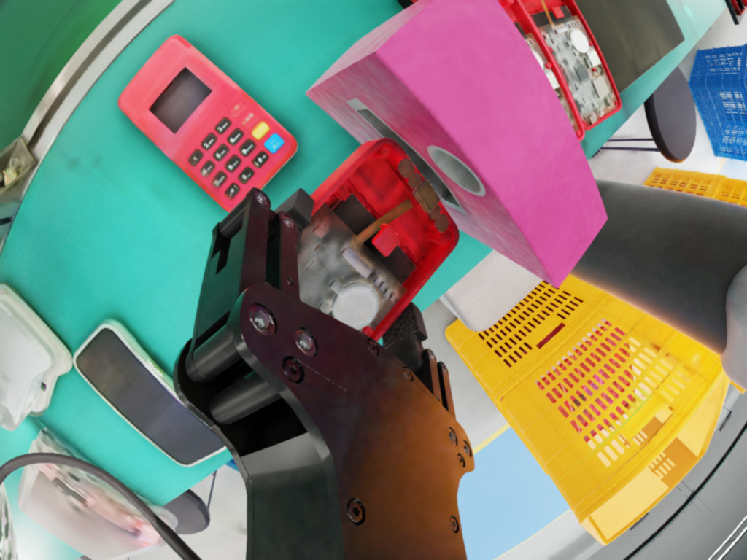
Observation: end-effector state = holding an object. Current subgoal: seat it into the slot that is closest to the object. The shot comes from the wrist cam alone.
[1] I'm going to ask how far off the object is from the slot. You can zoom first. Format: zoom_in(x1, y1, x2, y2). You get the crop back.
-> zoom_in(250, 40, 560, 350)
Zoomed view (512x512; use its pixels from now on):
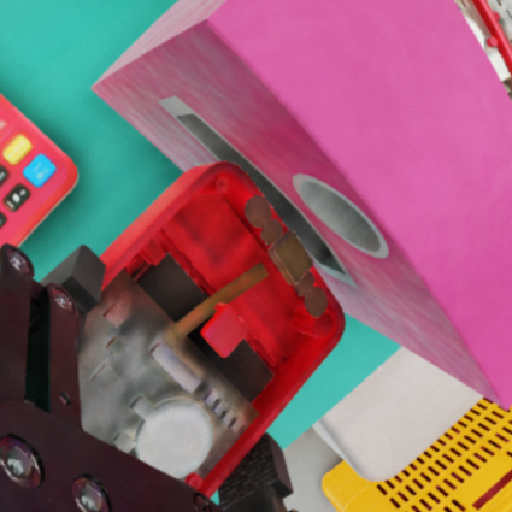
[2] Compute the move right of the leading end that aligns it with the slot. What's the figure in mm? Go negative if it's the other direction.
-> -11.1
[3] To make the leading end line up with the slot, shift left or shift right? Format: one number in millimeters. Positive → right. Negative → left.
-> -11.1
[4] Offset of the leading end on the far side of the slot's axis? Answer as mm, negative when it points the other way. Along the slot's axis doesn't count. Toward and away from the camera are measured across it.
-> -0.3
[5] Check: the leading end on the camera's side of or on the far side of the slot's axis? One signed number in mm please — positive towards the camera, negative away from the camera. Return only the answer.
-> 0.3
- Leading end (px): (288, 242)
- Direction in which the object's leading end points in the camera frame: [0.64, -0.76, 0.12]
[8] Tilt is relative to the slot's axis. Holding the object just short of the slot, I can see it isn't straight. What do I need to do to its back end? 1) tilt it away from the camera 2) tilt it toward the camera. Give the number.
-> 1
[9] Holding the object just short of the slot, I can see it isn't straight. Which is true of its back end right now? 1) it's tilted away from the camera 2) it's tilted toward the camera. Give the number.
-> 2
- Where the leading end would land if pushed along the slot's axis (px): (303, 225)
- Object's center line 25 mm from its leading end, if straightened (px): (226, 314)
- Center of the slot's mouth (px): (271, 198)
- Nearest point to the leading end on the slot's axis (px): (256, 215)
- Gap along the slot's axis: 6.3 mm
